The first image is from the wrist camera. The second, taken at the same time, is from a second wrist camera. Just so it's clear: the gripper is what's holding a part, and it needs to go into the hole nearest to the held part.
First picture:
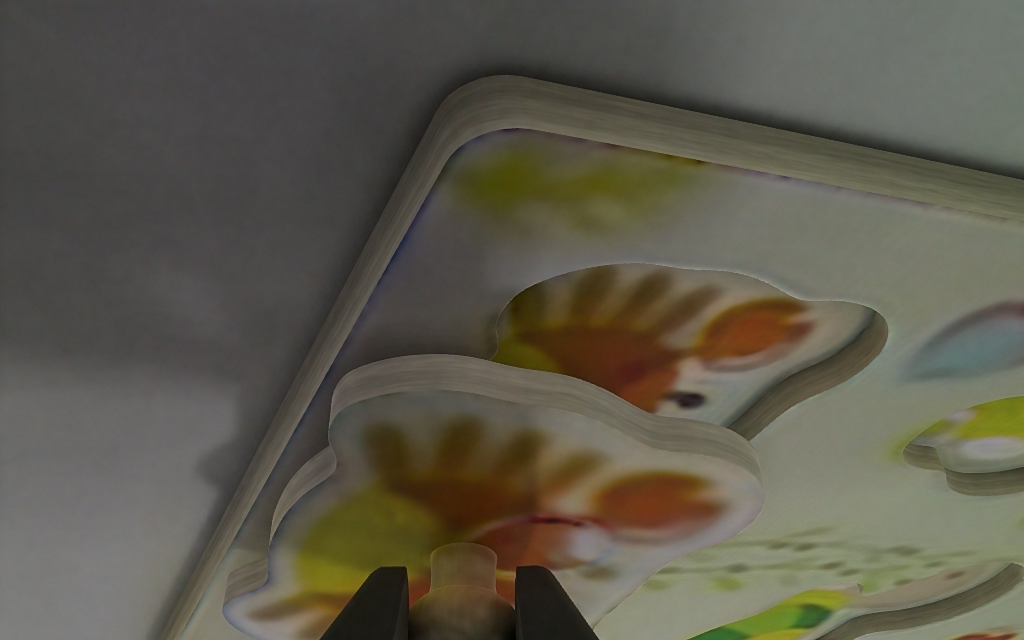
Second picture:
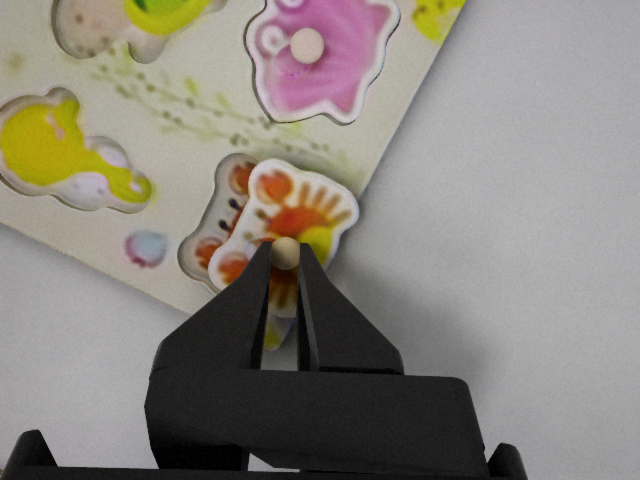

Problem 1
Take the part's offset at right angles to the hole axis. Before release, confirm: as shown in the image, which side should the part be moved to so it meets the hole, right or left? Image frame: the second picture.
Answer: Left
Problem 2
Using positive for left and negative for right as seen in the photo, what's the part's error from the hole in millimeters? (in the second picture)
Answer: -16.1 mm
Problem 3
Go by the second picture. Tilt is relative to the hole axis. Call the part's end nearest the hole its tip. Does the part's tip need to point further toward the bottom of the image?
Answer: Yes
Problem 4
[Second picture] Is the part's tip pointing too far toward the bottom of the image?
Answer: No
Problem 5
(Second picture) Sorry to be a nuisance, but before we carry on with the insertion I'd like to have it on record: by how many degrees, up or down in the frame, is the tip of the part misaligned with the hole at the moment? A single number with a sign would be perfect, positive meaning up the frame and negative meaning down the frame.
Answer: +6°
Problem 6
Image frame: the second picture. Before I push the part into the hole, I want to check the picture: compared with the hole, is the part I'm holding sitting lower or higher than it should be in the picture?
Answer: lower
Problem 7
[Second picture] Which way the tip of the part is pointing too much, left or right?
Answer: It points too much to the left.
